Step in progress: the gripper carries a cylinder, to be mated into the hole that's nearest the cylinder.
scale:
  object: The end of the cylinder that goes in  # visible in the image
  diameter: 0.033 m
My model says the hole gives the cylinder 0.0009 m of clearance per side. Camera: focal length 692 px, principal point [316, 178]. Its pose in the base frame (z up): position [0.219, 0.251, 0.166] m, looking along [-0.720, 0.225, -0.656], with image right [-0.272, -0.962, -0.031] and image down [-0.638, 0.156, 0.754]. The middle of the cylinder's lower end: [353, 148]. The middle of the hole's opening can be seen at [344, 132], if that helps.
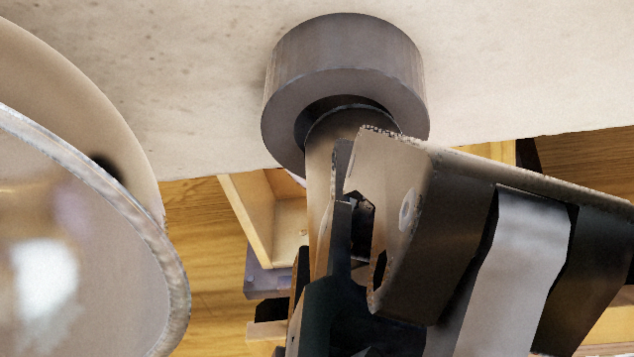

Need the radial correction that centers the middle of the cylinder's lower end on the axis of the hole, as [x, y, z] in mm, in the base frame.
[1.1, 2.8, 0.0]
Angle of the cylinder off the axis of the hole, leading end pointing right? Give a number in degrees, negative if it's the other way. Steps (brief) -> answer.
Leading end at [353, 148]
10 mm back along its center line: [356, 163]
If it were straight, that would be at [353, 171]
The difference has a component of 2.6 px right
At about 3.14 px/mm, that's 2.6 / 3.14 = 0.8 mm
Its tail end leans asin(0.8 / 10) = 5° that way, so its leading end points left
=> -5
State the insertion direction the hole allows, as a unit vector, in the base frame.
[0.00, 0.00, -1.00]
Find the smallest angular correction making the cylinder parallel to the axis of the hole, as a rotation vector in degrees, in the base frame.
[-9, -16, 0]
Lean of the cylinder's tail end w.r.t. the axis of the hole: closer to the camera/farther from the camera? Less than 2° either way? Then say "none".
Closer
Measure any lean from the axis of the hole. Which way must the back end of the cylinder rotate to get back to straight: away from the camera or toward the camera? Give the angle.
Away from the camera, 18°
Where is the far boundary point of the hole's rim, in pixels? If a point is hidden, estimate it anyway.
[345, 167]
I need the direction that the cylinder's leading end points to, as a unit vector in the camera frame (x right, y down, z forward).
[-0.04, -0.52, 0.85]
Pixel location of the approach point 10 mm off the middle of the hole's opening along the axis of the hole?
[344, 154]
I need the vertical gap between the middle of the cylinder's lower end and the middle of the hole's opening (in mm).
7.1
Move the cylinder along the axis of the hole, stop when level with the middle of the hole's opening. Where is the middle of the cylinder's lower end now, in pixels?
[353, 133]
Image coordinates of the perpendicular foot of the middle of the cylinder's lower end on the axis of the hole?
[344, 148]
